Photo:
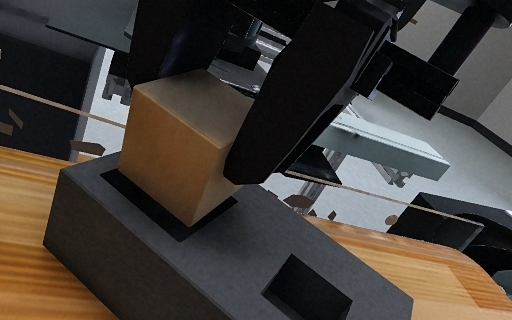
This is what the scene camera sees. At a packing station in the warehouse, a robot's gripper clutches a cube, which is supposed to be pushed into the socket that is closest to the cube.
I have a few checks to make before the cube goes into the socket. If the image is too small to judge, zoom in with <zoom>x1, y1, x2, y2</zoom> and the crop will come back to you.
<zoom>60, 60, 300, 300</zoom>
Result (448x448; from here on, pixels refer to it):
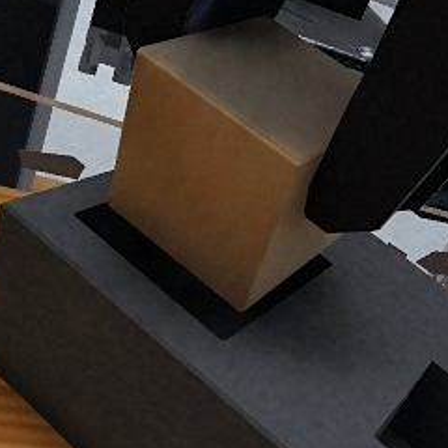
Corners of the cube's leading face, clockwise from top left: (105,205), (225,148), (343,235), (240,315)
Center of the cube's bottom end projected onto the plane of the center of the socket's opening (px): (225,236)
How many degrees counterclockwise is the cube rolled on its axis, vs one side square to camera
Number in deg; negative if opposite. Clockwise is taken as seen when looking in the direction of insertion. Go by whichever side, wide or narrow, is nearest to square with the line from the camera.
-29
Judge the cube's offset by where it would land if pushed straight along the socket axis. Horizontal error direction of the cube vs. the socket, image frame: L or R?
R
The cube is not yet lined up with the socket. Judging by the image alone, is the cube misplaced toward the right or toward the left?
Toward the right
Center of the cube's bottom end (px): (232,221)
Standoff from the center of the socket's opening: 3.4 mm
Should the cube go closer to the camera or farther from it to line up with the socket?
Closer
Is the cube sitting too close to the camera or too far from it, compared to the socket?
Too far
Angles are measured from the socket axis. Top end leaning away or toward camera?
toward
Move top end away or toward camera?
away
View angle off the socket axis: 54 deg
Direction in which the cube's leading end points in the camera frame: [-0.35, 0.75, 0.56]
